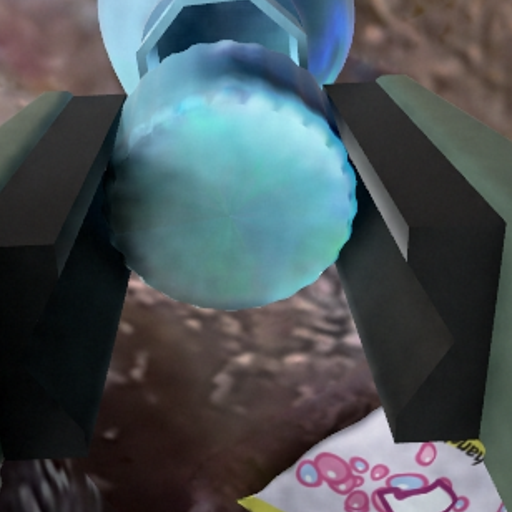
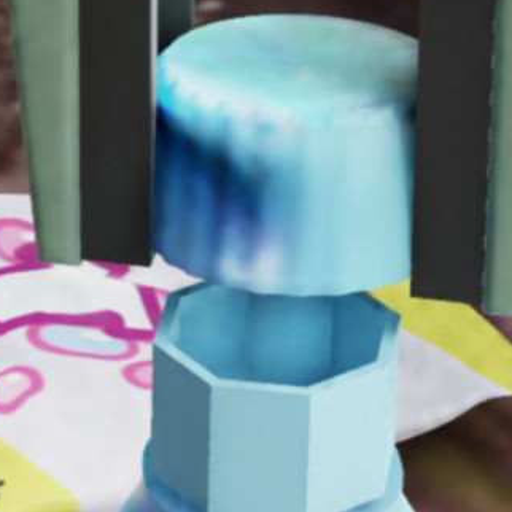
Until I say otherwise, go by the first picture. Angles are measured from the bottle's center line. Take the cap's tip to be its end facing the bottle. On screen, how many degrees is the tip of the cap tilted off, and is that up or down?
7°, up

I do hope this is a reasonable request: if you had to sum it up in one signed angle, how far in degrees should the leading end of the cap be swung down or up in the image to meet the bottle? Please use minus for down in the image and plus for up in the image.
-7°

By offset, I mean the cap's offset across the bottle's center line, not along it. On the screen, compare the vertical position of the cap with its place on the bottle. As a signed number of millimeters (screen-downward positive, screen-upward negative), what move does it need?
-8.3 mm

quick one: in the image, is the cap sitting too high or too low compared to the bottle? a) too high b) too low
b

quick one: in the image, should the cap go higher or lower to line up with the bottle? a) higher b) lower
a
